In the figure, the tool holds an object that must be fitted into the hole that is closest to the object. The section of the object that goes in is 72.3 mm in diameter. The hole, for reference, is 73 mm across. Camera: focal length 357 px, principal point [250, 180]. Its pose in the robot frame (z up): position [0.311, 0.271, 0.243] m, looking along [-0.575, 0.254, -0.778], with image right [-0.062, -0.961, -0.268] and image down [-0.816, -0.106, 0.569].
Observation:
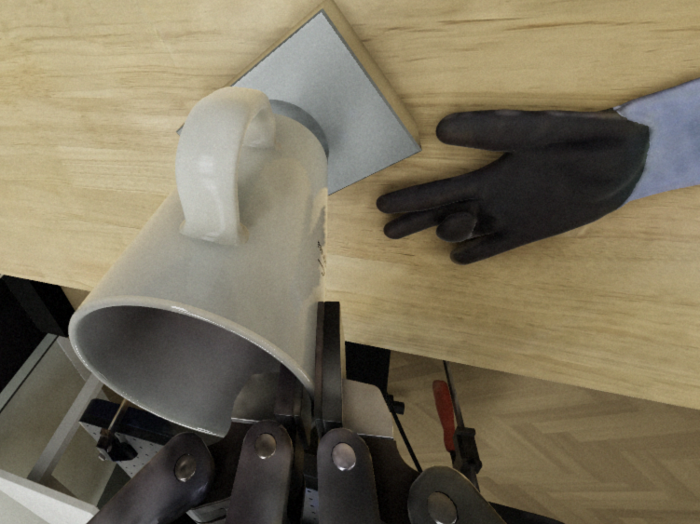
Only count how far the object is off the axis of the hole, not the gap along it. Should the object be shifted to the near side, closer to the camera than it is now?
No
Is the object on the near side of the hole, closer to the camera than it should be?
Yes
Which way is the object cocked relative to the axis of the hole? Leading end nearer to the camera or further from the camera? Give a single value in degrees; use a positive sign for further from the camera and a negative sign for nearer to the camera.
-1
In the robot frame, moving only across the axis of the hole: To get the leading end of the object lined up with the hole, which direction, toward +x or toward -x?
-x
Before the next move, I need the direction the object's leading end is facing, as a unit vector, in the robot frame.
[0.02, 0.02, -1.00]
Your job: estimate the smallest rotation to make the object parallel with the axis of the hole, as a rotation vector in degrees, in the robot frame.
[-1, 1, 0]
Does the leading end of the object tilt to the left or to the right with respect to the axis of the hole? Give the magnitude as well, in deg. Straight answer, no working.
2° left
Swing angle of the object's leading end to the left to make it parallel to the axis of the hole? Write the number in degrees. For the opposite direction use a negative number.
-2
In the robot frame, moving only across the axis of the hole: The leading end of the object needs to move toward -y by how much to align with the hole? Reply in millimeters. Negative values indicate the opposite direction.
-4
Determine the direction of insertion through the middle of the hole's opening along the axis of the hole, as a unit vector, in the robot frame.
[0.00, 0.00, -1.00]
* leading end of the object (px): [269, 163]
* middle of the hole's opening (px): [273, 150]
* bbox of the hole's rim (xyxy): [221, 99, 328, 194]
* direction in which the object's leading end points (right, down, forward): [0.24, -0.59, 0.77]
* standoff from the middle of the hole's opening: 28 mm
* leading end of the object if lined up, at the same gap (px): [263, 173]
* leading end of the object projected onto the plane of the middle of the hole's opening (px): [278, 141]
